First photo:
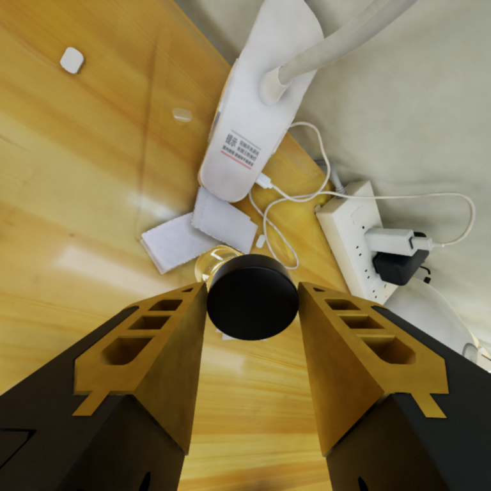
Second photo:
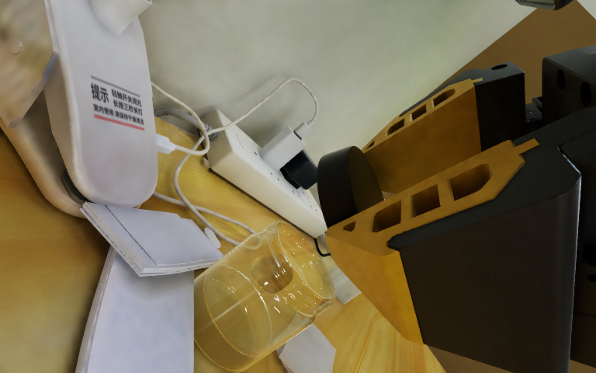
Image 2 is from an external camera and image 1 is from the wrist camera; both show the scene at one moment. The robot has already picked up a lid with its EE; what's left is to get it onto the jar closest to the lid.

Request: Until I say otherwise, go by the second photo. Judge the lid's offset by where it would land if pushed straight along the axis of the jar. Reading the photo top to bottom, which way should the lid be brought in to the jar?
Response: Toward the bottom

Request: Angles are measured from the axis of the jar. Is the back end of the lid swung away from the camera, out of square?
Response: No

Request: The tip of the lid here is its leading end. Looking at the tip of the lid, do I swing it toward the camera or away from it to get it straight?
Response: Toward

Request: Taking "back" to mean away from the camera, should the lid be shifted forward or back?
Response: back

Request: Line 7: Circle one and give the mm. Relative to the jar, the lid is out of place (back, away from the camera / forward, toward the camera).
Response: Forward, toward the camera, 4.4 mm

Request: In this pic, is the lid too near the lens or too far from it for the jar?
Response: Too near

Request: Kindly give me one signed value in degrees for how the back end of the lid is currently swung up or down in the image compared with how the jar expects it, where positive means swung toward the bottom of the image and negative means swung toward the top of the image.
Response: +21°

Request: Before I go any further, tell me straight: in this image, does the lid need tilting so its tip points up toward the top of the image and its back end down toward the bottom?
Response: No
